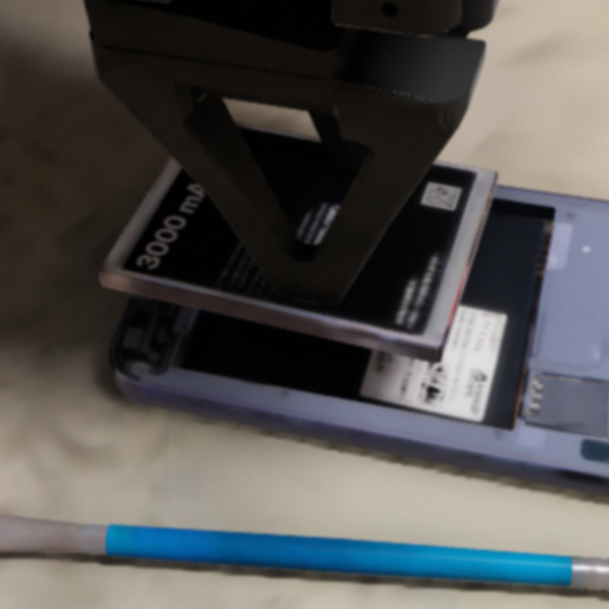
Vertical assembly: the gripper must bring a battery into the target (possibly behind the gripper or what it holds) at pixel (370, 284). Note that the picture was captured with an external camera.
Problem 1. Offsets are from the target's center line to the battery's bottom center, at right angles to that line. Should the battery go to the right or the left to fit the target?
It should go to the right.
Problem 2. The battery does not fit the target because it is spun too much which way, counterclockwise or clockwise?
clockwise
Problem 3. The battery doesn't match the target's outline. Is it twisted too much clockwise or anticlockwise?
clockwise
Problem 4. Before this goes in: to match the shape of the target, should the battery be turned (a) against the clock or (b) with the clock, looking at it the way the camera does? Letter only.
a
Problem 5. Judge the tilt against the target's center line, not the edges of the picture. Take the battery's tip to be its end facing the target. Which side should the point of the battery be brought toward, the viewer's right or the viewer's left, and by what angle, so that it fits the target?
The viewer's right, 4°
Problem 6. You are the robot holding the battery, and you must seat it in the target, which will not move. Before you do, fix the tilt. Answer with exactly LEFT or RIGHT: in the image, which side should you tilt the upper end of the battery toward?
LEFT
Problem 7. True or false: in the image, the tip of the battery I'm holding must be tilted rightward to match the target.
True
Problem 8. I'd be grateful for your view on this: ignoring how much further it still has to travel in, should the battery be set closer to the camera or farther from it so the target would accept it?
closer
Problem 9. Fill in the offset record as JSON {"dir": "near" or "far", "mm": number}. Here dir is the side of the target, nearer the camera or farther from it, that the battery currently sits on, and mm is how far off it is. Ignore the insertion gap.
{"dir": "far", "mm": 7.1}
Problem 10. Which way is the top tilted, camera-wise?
Away from the camera.
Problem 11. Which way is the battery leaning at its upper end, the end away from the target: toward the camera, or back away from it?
Back away from it
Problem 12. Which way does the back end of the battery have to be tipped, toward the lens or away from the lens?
Toward the lens
